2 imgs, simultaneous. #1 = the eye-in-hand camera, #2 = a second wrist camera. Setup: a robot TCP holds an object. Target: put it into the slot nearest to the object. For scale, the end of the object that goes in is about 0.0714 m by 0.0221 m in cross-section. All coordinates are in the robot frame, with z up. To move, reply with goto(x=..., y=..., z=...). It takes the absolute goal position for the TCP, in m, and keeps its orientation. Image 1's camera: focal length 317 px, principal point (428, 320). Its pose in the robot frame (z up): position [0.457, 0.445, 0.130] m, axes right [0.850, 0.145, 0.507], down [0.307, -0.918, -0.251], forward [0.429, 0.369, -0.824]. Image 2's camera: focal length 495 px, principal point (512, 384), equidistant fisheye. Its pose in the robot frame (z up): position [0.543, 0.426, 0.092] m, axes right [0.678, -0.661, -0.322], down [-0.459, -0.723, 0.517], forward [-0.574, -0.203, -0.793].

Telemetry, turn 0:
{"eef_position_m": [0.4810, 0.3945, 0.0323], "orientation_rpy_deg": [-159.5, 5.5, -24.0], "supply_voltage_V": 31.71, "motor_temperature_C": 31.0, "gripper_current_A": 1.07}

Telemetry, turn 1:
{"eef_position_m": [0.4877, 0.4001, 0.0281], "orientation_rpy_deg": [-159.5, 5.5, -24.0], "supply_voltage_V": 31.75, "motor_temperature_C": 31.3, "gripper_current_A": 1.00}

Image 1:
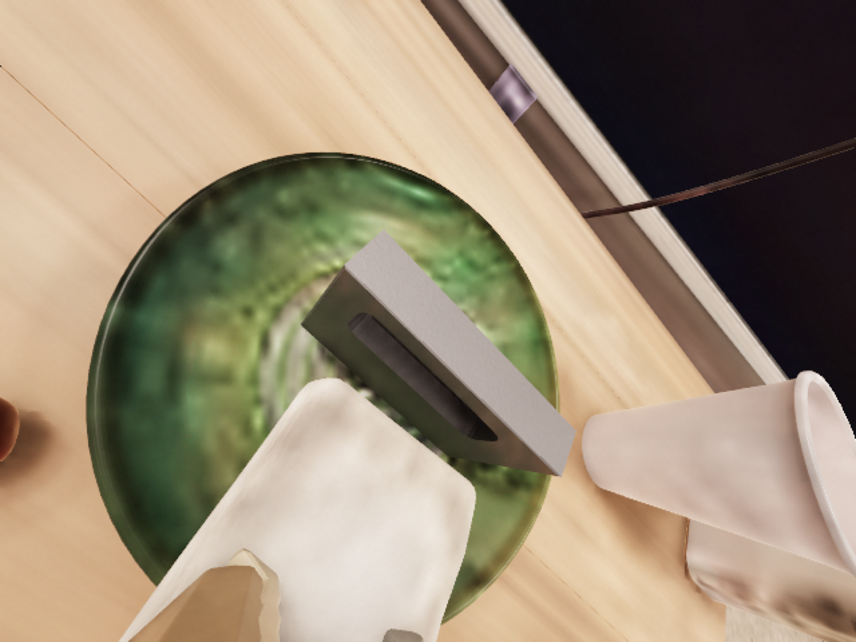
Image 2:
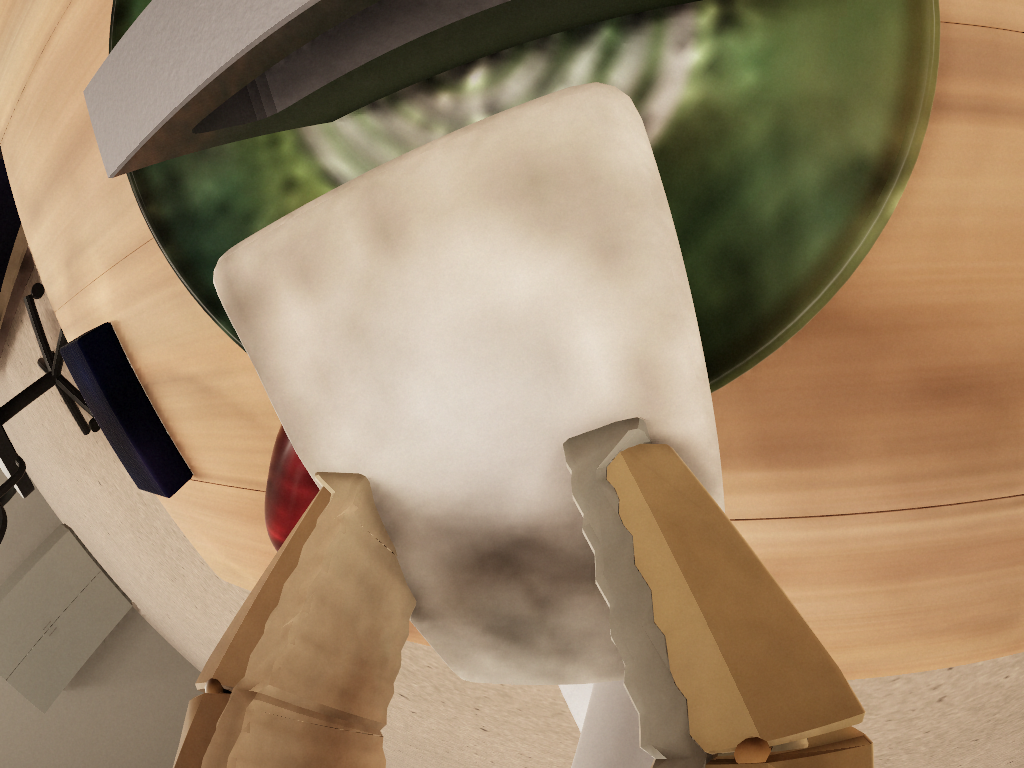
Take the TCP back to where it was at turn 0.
goto(x=0.4810, y=0.3945, z=0.0323)
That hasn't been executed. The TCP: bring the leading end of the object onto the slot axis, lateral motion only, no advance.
goto(x=0.4862, y=0.4008, z=0.0212)
